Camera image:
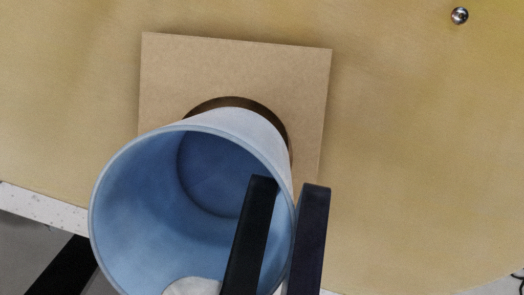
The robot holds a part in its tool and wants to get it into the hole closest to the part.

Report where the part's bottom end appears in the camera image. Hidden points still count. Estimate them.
(231, 164)
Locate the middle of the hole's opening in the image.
(231, 157)
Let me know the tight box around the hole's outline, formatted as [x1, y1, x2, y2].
[168, 96, 292, 216]
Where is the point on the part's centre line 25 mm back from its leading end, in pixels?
(219, 182)
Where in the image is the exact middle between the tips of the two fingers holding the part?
(287, 194)
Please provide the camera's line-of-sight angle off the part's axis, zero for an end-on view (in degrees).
16°
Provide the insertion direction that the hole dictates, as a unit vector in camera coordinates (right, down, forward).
[-0.05, -0.21, 0.98]
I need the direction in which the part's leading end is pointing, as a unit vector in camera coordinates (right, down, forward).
[0.09, -0.20, 0.98]
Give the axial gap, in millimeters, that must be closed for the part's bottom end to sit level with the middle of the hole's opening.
Hard to tell from nearly end-on: about 5 to 24 mm. A look from the side would settle it.
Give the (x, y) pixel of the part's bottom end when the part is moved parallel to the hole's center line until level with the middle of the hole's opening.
(232, 158)
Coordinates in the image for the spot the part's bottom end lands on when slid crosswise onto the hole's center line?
(230, 163)
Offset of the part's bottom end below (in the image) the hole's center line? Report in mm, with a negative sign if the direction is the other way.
0.1
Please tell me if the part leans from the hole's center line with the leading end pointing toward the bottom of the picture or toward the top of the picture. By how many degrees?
Down, 1°
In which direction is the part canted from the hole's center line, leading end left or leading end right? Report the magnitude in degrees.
Right, 8°
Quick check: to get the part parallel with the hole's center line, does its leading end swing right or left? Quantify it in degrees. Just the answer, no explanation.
Left, 8°
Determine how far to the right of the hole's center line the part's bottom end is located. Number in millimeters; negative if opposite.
0.3
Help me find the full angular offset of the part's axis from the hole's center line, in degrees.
8°
